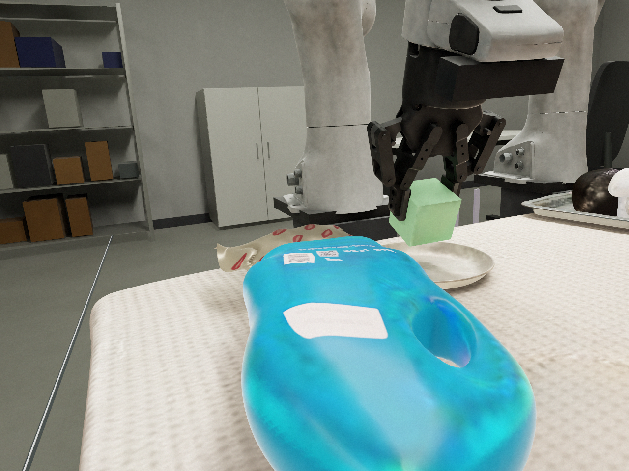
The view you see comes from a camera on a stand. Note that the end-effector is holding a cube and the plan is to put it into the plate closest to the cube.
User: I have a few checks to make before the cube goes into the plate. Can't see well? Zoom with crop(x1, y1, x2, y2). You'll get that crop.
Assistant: crop(270, 100, 540, 370)
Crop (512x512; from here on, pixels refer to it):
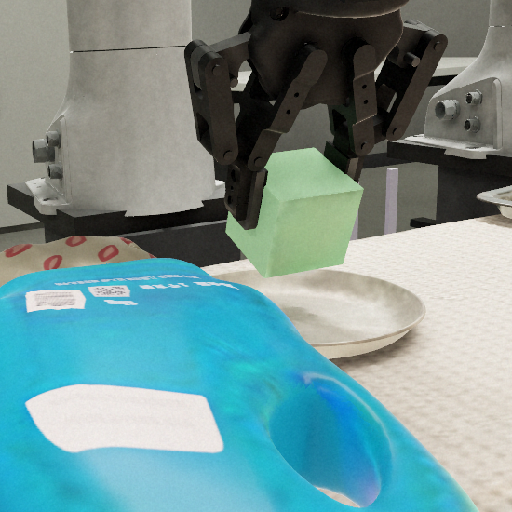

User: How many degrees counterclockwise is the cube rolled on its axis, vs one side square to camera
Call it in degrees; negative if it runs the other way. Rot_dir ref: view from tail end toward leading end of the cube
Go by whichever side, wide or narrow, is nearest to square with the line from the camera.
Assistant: 34

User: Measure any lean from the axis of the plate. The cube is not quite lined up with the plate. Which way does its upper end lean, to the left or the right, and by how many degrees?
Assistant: To the right, 9°

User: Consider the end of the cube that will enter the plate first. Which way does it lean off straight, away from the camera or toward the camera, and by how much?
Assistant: Away from the camera, 18°

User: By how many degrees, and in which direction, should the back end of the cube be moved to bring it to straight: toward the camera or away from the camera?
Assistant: 18°, away from the camera

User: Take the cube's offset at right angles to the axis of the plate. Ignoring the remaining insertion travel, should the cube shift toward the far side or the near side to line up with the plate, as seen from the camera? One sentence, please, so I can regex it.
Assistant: It should shift toward the near side.

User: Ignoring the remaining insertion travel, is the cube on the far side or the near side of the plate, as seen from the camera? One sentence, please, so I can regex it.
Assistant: It is on the far side.

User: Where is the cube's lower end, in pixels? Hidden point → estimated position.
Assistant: [282, 248]

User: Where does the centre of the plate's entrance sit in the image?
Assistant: [291, 300]

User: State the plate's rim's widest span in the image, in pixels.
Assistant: 252 px

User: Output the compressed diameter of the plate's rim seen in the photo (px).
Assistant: 75 px

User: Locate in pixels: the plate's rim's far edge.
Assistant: [291, 267]

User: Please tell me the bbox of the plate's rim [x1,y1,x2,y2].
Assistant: [170, 267, 422, 342]

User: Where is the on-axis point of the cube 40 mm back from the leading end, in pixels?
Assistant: [294, 187]

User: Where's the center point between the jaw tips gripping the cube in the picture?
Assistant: [288, 207]

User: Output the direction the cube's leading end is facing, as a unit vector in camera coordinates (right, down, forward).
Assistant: [-0.03, 0.83, 0.56]

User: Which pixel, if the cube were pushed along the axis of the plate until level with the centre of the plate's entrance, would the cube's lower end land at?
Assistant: [282, 290]

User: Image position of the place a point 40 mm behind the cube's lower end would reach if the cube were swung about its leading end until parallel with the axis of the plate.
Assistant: [283, 179]
